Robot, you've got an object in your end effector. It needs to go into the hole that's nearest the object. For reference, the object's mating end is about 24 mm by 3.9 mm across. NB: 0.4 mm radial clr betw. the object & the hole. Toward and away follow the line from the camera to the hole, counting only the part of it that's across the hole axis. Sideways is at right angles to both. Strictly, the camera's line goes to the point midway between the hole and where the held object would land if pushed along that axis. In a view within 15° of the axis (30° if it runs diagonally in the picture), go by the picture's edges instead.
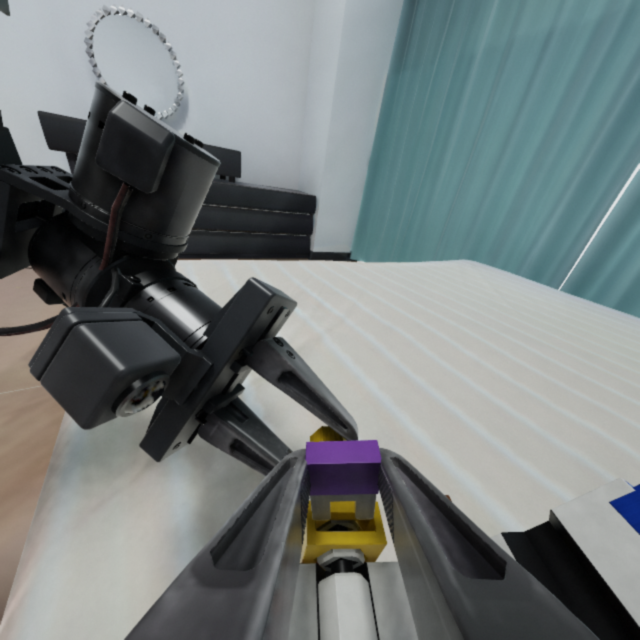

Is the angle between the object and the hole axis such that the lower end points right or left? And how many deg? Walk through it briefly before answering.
Lower end at (342, 517)
30 mm back along its center line: (342, 474)
If it were straight, that would be at (360, 475)
The difference has a component of 16.7 px left
At about 3.12 px/mm, that's 16.7 / 3.12 = 5.4 mm
Its back end leans asin(5.4 / 30) = 10° that way, so its lower end points right
=> 10° right
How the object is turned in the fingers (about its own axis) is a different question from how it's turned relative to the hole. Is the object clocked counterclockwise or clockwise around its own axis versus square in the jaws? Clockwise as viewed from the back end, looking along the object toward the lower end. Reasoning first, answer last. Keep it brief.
Across its lower end, its midline runs from (314, 518) to (370, 516)
Square in the fingers, that would run from (315, 516) to (370, 518)
So it's rolled about 2° counterclockwise
=> Counterclockwise
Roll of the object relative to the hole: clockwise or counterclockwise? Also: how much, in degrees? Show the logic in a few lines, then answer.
Across its lower end, its midline runs from (314, 518) to (370, 516)
Matched to the hole, that would run from (315, 520) to (370, 514)
So it's rolled about 3° clockwise
=> 3° clockwise
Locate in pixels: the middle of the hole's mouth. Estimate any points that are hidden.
(345, 521)
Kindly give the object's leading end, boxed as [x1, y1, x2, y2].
[314, 512, 371, 522]
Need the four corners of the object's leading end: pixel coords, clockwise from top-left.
(315, 514), (370, 512), (371, 520), (314, 522)
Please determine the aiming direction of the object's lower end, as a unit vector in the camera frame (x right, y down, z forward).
[0.04, 0.88, 0.47]
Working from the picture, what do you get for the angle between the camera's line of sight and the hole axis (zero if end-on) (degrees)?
26
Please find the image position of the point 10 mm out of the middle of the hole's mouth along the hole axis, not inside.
(350, 509)
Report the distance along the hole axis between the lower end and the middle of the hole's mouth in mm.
3.2 mm
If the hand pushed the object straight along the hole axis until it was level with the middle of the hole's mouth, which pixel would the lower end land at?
(341, 521)
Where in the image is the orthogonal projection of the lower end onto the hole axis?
(347, 518)
